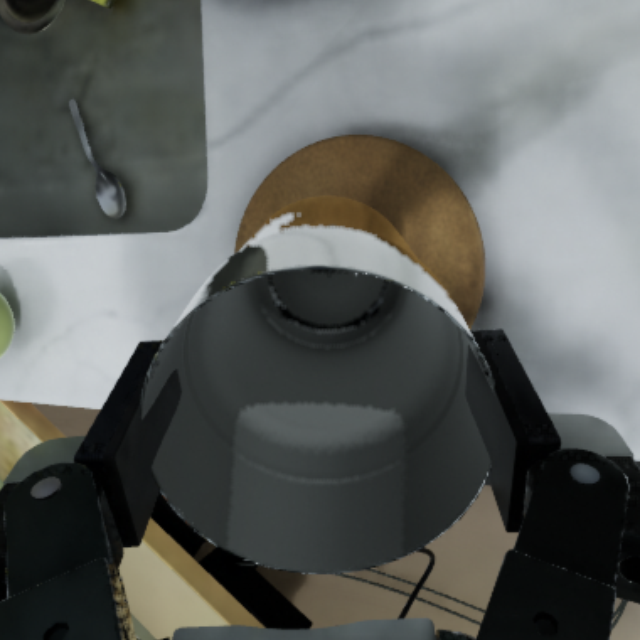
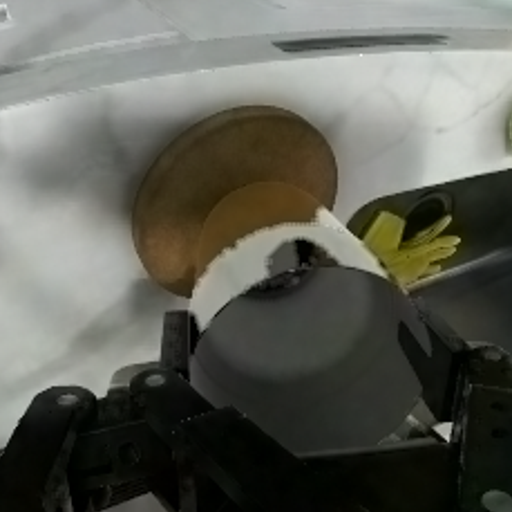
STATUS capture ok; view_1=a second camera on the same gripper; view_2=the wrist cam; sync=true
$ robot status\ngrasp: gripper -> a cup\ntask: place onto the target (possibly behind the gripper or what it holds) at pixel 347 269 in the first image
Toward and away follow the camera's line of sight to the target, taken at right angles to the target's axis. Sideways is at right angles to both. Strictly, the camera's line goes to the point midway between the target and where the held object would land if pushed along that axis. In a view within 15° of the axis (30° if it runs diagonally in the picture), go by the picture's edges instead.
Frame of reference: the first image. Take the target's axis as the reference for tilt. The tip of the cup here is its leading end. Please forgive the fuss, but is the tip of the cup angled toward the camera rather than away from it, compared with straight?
No
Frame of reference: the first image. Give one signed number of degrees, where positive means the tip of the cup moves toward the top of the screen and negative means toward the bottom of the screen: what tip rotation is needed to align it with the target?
-18
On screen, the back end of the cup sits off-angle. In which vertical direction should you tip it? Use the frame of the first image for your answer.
Up
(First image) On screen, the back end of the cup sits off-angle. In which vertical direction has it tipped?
Down
